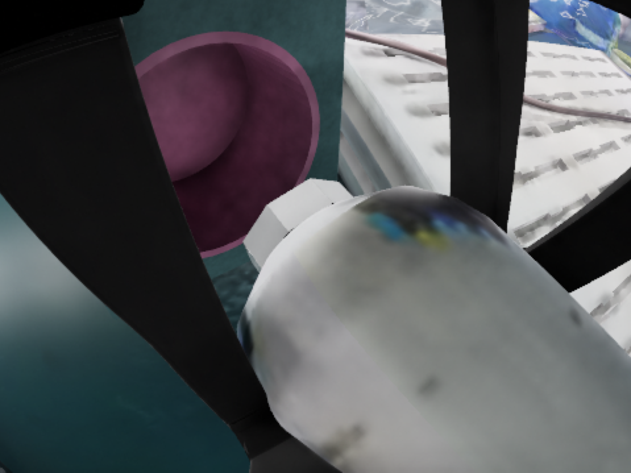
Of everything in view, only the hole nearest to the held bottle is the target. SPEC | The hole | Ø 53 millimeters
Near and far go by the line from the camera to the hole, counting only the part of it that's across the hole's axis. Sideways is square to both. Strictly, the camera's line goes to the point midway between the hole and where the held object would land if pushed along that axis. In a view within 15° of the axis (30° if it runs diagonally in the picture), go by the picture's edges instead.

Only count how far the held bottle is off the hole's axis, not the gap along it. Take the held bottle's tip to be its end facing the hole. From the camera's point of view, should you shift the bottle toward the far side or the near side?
The near side
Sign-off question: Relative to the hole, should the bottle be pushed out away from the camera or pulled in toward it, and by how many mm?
In toward the camera, 4.2 mm
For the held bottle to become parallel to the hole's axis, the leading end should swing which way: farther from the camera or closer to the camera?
Farther
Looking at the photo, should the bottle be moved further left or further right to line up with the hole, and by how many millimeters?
Further left, 3.3 mm
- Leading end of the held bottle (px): [294, 223]
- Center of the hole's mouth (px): [215, 161]
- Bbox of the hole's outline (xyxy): [96, 43, 312, 253]
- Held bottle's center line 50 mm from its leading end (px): [483, 436]
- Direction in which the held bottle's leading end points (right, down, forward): [-0.57, -0.59, 0.57]
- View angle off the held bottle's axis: 62.6°
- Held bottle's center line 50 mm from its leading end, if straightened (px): [508, 426]
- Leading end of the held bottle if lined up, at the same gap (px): [271, 225]
